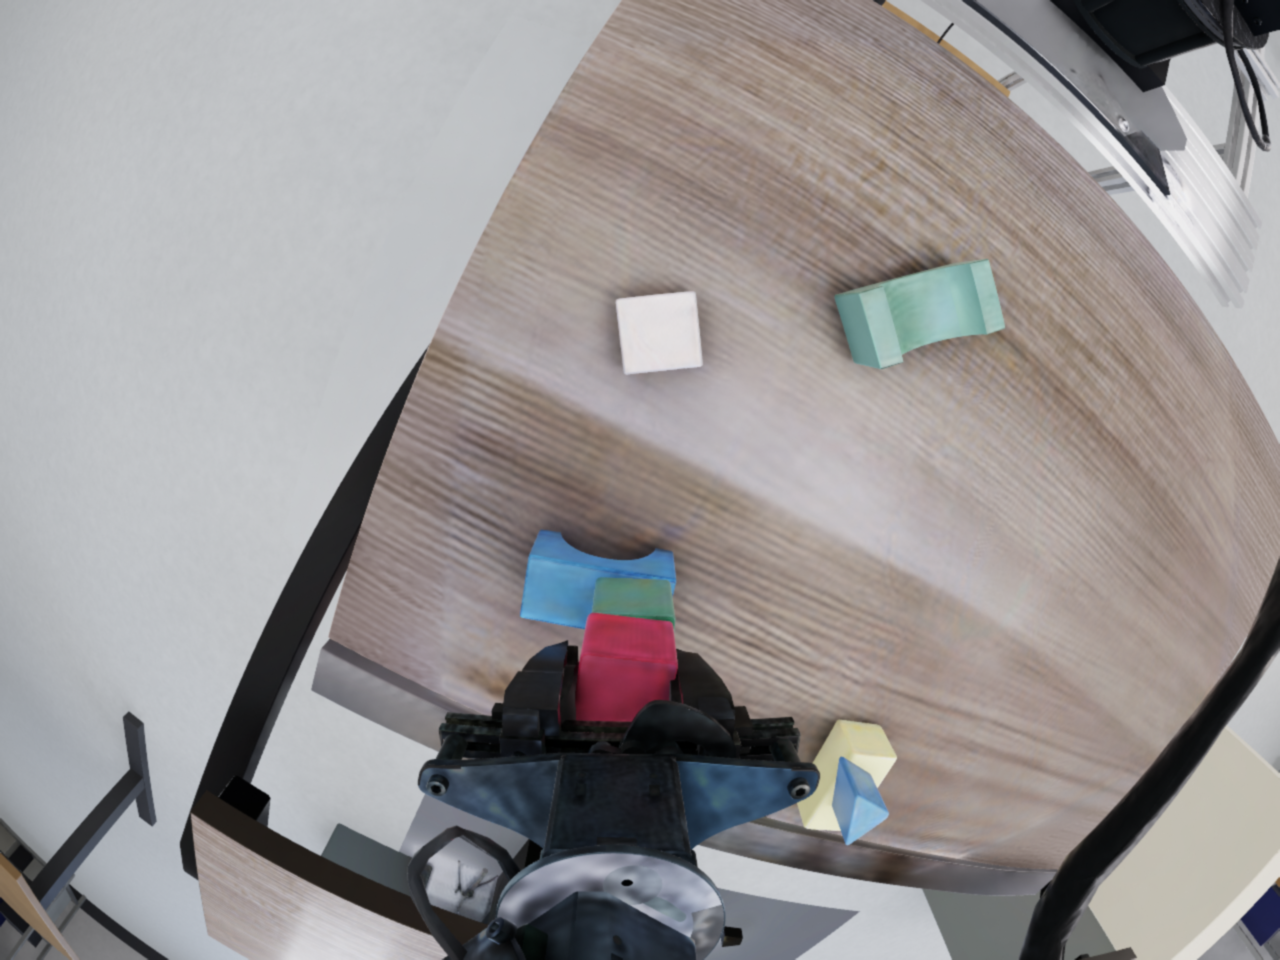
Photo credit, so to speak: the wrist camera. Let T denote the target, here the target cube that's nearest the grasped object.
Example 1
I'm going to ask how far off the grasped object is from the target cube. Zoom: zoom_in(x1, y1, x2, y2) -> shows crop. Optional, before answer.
zoom_in(530, 570, 740, 780)
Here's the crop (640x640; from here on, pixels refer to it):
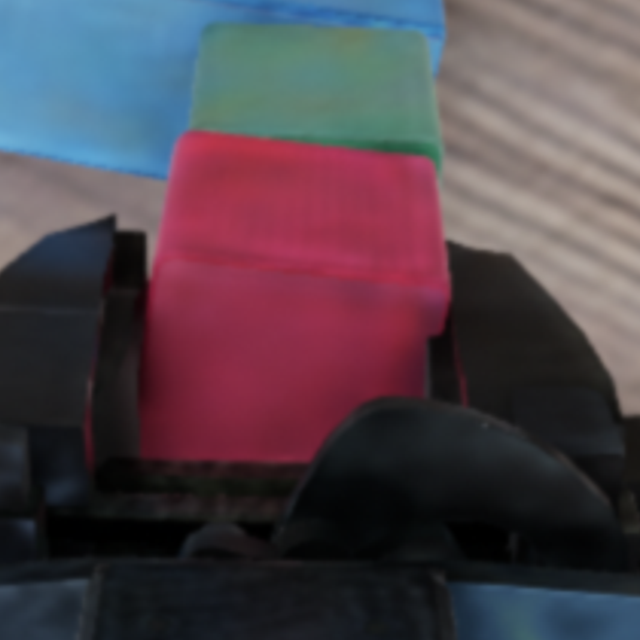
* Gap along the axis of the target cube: 2 mm
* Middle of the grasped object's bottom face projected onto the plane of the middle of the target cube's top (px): [288, 246]

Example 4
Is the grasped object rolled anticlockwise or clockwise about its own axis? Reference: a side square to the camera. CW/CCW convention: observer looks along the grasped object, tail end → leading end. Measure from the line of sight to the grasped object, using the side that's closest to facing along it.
Clockwise
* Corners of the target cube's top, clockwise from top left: [183, 129], [446, 139], [428, 349], [182, 340]

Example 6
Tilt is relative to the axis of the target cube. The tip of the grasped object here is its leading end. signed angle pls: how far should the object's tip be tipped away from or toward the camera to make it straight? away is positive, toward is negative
-4°

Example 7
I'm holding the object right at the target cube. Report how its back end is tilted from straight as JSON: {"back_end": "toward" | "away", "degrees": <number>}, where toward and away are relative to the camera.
{"back_end": "toward", "degrees": 4}

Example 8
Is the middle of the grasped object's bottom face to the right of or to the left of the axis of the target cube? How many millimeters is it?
2 mm left

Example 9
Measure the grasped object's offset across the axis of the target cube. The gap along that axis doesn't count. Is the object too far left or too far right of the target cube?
left
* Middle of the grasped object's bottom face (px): [288, 253]
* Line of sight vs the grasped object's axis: 30 degrees

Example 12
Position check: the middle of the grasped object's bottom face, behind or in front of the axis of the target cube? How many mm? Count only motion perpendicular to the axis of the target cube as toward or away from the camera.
0 mm
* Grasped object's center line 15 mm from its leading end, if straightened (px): [285, 327]

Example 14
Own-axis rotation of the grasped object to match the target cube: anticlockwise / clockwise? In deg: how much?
6 degrees anticlockwise

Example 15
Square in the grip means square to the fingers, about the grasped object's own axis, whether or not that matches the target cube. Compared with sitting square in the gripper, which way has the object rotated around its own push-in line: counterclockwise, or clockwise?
It has rotated clockwise, by 8 degrees.
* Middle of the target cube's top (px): [310, 245]
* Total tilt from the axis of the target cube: 4 degrees
